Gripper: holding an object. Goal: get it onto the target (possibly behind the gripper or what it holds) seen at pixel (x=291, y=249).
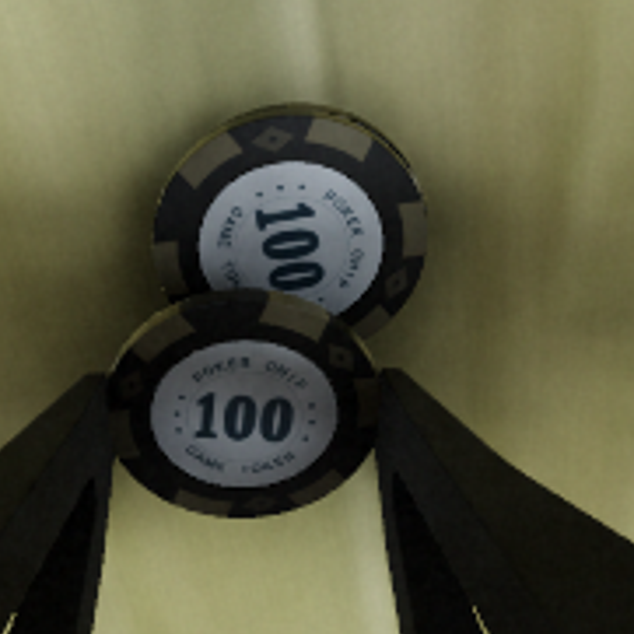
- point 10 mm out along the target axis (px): (295, 283)
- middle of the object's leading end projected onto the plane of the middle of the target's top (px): (244, 370)
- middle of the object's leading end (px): (244, 404)
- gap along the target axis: 0.83 cm
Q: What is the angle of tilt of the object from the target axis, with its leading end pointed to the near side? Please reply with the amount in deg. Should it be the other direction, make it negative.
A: 1
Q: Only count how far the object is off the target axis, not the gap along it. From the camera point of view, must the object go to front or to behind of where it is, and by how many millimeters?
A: To front, 21.0 mm
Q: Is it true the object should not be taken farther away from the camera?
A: Yes
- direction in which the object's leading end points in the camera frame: [-0.06, -0.47, 0.88]
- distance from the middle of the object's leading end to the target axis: 2.25 cm
